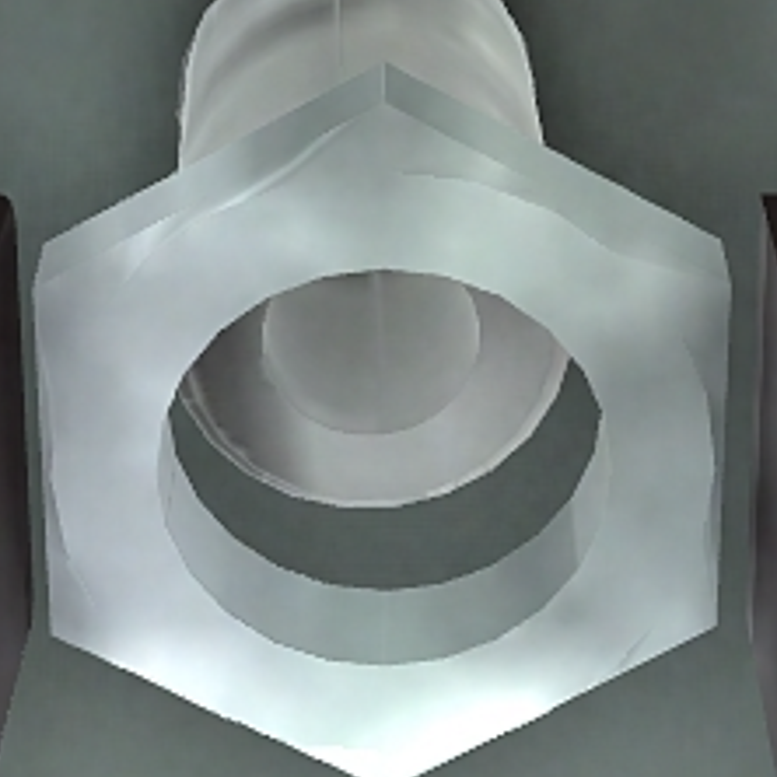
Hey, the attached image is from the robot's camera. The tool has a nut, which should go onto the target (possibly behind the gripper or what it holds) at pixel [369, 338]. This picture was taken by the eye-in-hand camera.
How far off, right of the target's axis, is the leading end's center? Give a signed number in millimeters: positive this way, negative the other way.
0.3
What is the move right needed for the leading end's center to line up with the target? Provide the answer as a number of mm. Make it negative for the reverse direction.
-0.3
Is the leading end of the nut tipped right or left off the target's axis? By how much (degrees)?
2° right
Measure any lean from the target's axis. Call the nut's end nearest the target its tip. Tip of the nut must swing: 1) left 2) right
1
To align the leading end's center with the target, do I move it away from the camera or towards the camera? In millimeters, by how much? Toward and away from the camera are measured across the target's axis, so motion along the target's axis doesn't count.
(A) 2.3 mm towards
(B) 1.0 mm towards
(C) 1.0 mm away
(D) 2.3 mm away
B
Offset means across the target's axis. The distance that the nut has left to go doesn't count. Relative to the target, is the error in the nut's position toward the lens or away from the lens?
Away from the lens
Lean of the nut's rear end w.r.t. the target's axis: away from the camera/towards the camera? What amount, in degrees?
1° away
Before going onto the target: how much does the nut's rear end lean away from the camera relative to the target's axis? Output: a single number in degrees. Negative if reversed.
1
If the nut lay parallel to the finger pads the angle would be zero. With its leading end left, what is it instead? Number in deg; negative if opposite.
1
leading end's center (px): [385, 403]
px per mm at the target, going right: 37.7
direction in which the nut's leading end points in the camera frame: [-0.06, -0.38, 0.92]
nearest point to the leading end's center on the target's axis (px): [371, 370]
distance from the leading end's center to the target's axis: 1.0 mm
